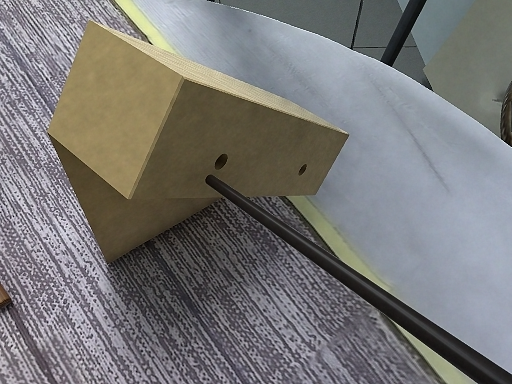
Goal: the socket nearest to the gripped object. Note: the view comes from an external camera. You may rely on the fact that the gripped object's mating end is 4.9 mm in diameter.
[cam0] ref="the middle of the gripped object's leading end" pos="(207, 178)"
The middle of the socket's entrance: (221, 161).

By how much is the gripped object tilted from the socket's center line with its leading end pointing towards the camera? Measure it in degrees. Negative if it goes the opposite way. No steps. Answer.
0

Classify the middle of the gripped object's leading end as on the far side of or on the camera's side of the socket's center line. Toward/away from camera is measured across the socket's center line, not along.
Camera's side

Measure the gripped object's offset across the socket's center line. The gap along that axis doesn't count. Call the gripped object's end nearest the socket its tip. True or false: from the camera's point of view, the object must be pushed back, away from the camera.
True

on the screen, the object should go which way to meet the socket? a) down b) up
b

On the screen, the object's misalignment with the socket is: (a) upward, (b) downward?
(b) downward
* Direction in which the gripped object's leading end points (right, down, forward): [-0.75, -0.51, 0.41]
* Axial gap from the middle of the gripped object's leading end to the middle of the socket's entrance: 0.004 m
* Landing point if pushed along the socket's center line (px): (198, 171)
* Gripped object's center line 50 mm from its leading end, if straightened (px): (329, 265)
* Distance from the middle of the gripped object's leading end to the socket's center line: 0.011 m
